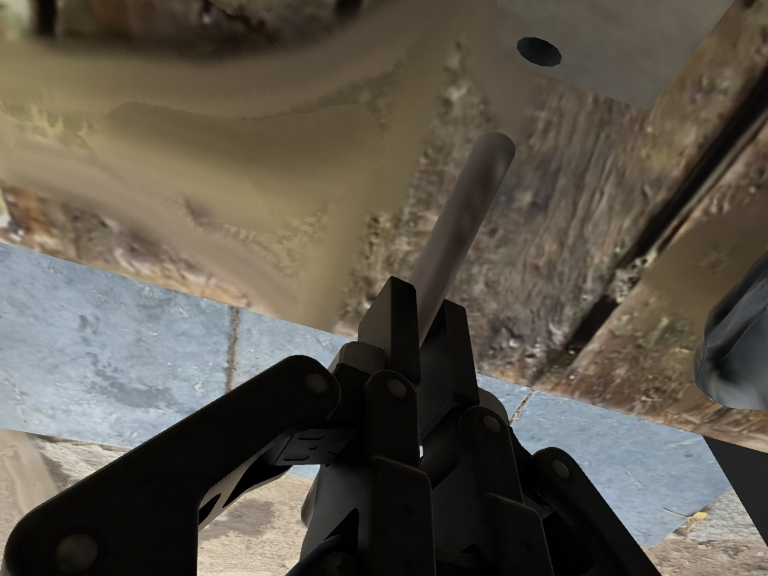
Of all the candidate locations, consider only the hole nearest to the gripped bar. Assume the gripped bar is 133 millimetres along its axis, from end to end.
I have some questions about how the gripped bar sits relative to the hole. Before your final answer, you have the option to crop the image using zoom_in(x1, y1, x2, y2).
zoom_in(380, 20, 660, 300)
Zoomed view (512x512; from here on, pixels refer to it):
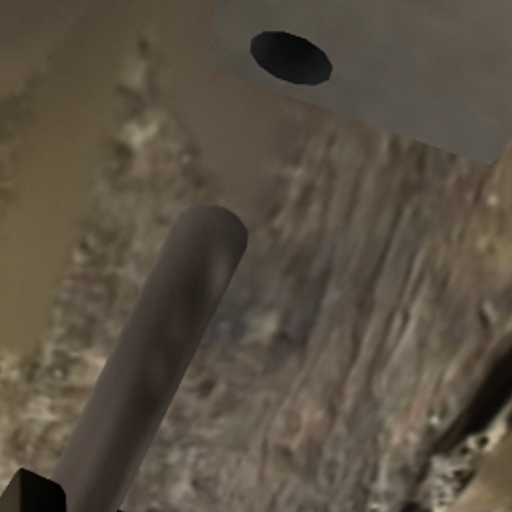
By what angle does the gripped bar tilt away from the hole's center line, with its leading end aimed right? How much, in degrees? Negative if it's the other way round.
1
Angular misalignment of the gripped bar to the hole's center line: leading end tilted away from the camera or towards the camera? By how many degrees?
Towards, 6°
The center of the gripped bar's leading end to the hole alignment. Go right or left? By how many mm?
Left, 0.1 mm
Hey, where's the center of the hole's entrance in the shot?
[290, 59]
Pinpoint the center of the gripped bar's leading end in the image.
[222, 208]
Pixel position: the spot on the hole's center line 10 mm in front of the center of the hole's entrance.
[263, 118]
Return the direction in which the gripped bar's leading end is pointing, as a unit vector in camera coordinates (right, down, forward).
[0.42, -0.90, -0.13]
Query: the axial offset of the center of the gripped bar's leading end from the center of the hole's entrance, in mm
25.5 mm
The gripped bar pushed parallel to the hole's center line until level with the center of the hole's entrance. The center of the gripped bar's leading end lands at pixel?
[291, 57]
